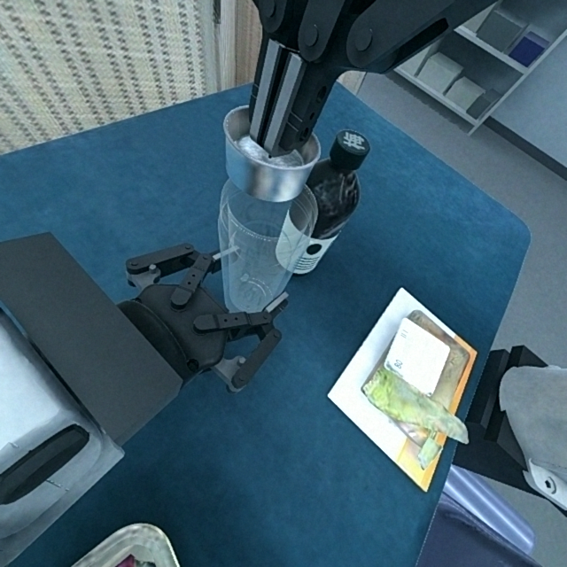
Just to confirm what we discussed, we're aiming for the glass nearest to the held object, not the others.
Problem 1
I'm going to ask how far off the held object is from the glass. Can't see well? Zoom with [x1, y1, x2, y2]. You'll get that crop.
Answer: [130, 80, 340, 290]
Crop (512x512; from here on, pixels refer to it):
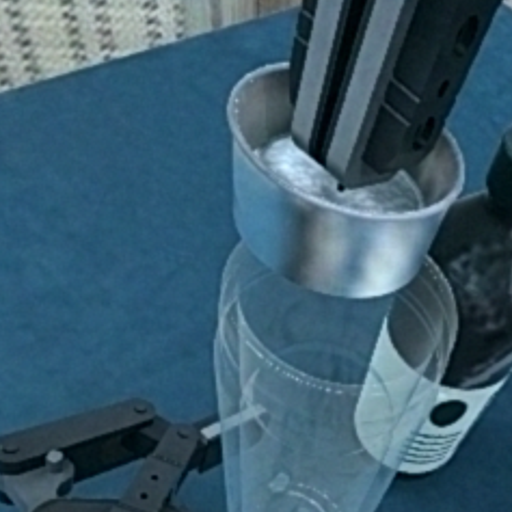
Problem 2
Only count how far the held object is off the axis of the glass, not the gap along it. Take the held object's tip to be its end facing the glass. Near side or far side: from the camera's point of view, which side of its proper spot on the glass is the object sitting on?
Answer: Far side
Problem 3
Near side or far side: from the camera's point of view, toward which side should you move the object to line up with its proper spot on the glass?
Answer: Near side
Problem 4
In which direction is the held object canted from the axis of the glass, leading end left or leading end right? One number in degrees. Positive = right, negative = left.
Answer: -3
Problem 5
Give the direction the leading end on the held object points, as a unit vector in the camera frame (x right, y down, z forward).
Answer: [-0.26, 0.44, 0.86]
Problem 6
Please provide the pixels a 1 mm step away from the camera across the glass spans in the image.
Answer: 2.9
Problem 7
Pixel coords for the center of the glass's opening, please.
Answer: (345, 295)
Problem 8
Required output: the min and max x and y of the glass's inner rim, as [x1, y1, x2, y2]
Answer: [236, 220, 444, 383]
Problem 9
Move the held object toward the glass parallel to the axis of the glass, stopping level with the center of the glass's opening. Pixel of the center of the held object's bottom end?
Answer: (326, 262)
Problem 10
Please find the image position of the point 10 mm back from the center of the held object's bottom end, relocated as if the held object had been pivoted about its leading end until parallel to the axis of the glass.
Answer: (338, 188)
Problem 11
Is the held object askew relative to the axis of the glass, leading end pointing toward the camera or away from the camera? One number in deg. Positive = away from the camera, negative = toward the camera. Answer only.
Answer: -3
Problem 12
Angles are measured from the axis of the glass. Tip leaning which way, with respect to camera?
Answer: Toward the camera.
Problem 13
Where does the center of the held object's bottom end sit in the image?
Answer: (332, 225)
